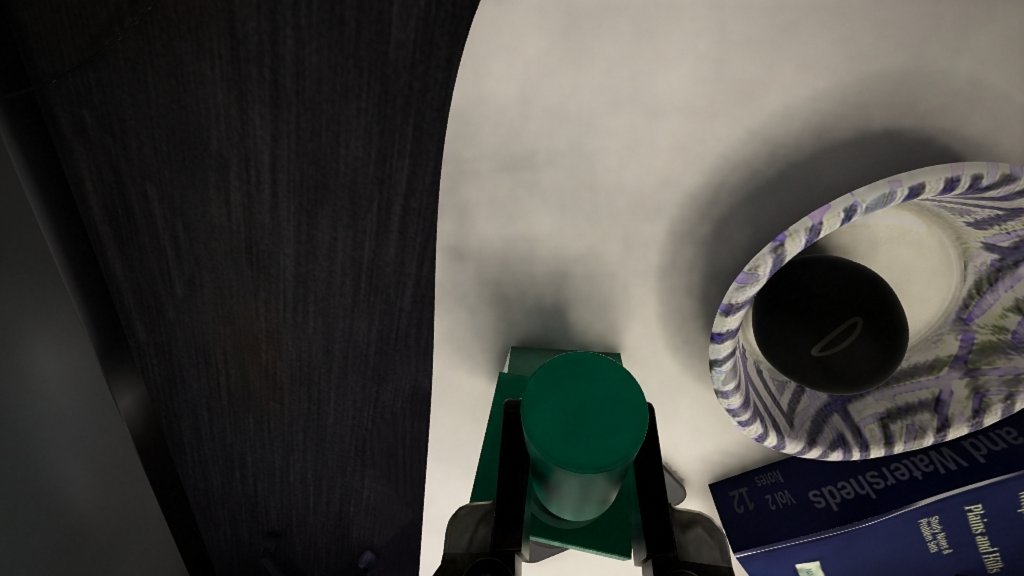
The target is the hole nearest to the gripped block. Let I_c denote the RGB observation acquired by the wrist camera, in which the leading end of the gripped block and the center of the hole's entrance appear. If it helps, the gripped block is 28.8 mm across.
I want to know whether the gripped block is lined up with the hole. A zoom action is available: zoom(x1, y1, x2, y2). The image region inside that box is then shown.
zoom(450, 356, 670, 576)
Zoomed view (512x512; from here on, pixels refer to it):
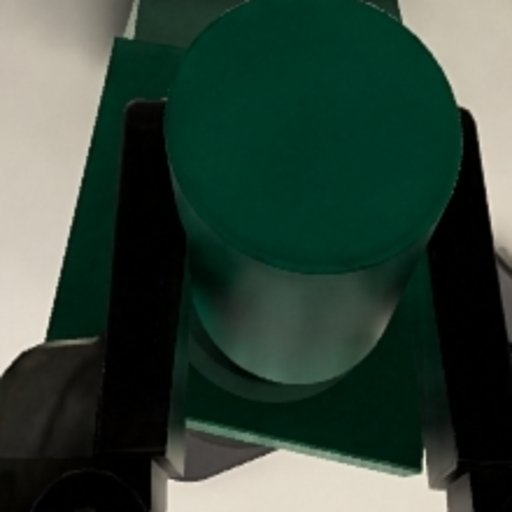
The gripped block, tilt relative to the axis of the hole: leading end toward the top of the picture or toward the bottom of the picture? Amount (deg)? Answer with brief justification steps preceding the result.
Leading end at (290, 272)
50 mm back along its center line: (307, 146)
If it were straight, that would be at (302, 177)
The difference has a component of 31.9 px toward the top of the picture
At about 9.84 px/mm, that's 31.9 / 9.84 = 3.2 mm
Its tail end leans asin(3.2 / 50) = 4° that way, so its leading end points toward the bottom of the picture
Final answer: 4 degrees down
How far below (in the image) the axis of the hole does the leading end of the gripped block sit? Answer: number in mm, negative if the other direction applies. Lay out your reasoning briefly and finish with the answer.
Leading end at (290, 272), hole at (268, 276)
Gap along the axis ≈ 29.3 mm
Pushed straight in, it lands at (285, 306)
Its miss has a component of 30.3 px toward the bottom of the picture
Scale that way ≈ 6.44 px/mm
Offset = 30.3 / 6.44 = 4.7 mm
Final answer: 4.7
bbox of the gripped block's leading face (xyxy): [189, 171, 393, 385]
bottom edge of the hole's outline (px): (275, 383)
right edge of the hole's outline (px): (364, 274)
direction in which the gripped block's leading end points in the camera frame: [0.08, 0.60, 0.80]
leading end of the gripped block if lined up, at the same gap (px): (270, 237)
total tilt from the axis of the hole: 4 degrees
